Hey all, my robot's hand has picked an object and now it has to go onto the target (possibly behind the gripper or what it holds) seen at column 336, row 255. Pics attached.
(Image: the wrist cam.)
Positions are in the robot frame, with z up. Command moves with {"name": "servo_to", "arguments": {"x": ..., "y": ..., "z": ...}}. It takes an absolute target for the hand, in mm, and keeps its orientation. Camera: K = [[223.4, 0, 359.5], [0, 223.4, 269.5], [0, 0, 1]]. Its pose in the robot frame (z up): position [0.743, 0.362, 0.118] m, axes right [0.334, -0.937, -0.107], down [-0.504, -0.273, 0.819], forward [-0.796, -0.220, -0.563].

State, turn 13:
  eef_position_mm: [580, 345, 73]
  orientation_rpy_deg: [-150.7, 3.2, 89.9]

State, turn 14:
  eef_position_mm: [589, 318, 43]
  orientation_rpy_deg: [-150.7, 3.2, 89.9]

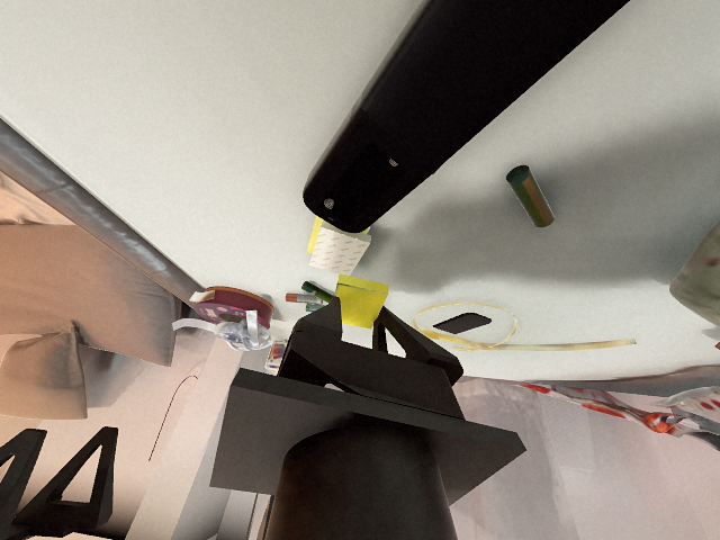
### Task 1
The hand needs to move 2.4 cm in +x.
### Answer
{"name": "servo_to", "arguments": {"x": 613, "y": 318, "z": 43}}
